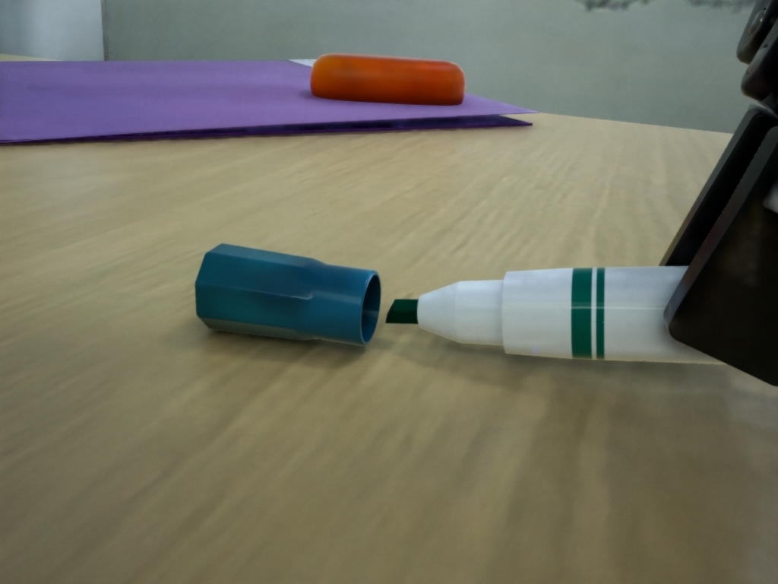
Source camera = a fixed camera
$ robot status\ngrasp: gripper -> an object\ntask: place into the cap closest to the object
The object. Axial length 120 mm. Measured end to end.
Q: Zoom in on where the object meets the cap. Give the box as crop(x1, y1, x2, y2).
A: crop(330, 200, 510, 380)
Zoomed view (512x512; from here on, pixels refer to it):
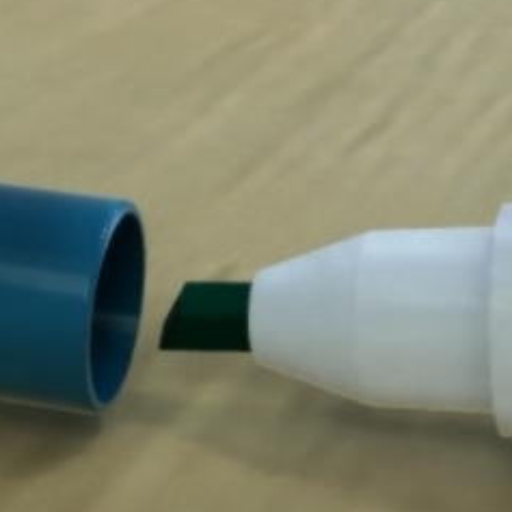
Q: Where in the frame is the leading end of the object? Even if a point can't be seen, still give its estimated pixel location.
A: (156, 323)
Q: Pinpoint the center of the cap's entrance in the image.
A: (117, 307)
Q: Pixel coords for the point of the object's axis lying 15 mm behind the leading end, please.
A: (366, 326)
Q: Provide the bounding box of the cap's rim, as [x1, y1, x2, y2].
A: [89, 212, 144, 403]
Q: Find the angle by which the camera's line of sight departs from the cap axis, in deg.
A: 76
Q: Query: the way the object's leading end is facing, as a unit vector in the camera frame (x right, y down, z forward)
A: [-0.96, 0.00, 0.26]
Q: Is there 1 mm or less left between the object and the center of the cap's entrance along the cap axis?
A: yes
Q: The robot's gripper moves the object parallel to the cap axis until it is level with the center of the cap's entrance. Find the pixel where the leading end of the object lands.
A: (143, 321)
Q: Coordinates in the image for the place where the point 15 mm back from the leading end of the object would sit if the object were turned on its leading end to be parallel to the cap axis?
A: (366, 353)
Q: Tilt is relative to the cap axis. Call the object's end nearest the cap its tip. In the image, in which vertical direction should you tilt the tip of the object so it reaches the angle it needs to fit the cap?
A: Up
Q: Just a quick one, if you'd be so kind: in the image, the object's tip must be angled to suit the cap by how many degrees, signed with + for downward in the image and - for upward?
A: -7°
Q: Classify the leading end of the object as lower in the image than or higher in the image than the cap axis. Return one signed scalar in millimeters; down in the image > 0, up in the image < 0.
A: 0.7
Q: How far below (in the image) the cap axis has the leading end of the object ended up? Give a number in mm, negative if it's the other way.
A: 0.7
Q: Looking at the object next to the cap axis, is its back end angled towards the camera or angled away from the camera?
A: towards
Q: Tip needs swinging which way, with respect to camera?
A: Toward the camera.
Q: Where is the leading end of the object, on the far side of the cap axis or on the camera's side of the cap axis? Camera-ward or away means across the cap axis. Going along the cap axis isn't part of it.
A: far side
